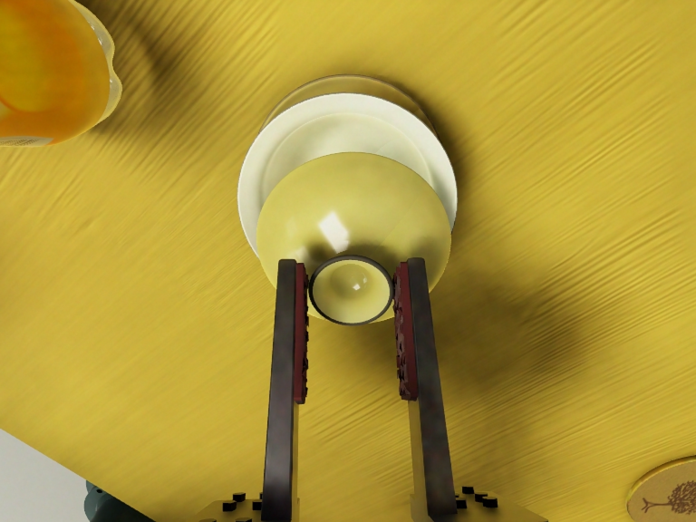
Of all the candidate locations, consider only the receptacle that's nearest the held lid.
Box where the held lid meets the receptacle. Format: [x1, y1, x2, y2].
[120, 20, 500, 400]
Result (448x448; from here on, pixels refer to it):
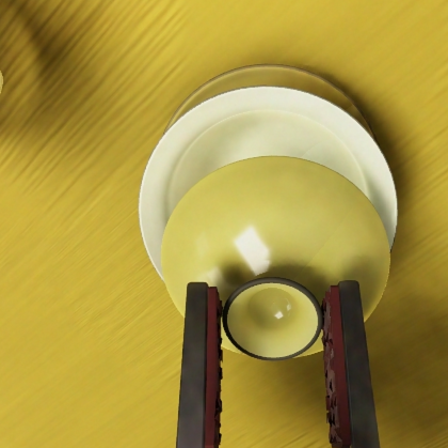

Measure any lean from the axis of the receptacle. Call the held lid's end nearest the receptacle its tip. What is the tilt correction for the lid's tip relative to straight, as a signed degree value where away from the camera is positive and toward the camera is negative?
+3°

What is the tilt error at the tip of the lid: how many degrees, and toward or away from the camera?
3° toward the camera

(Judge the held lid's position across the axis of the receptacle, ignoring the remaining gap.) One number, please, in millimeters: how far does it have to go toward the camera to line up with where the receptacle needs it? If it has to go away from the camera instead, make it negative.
+9 mm

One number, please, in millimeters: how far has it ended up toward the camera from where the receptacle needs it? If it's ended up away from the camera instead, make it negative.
-9 mm

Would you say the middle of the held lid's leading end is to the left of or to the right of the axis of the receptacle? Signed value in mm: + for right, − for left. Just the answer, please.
4

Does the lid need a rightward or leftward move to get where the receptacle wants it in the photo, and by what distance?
Leftward, 4 mm

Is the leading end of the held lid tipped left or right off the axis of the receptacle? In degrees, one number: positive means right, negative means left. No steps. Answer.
-1
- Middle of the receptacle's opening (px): [267, 224]
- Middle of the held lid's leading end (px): [274, 267]
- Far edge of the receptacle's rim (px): [258, 329]
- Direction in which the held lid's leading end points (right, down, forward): [0.03, -0.51, 0.86]
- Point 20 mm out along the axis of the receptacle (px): [264, 247]
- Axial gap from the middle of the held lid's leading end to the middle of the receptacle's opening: 15 mm
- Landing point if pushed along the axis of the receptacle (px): [275, 250]
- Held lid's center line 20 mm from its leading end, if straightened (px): [272, 297]
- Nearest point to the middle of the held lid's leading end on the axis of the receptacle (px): [265, 240]
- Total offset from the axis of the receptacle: 10 mm
